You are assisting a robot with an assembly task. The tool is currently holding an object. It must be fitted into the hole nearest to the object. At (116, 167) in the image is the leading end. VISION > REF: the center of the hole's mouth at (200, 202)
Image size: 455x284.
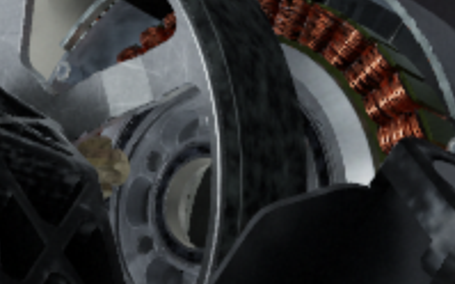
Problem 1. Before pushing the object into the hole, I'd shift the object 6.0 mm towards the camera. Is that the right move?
No. Swing the object's tail end 11 deg up in the image and 3 deg away from the camera, pivoting on its leading end. Then make that move, and slide it straight in.
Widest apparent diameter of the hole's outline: 90 px
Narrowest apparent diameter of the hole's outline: 71 px
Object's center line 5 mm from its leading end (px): (95, 166)
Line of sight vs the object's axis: 41 deg
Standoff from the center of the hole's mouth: 15.6 mm
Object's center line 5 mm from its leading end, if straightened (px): (95, 160)
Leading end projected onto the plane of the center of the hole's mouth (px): (175, 187)
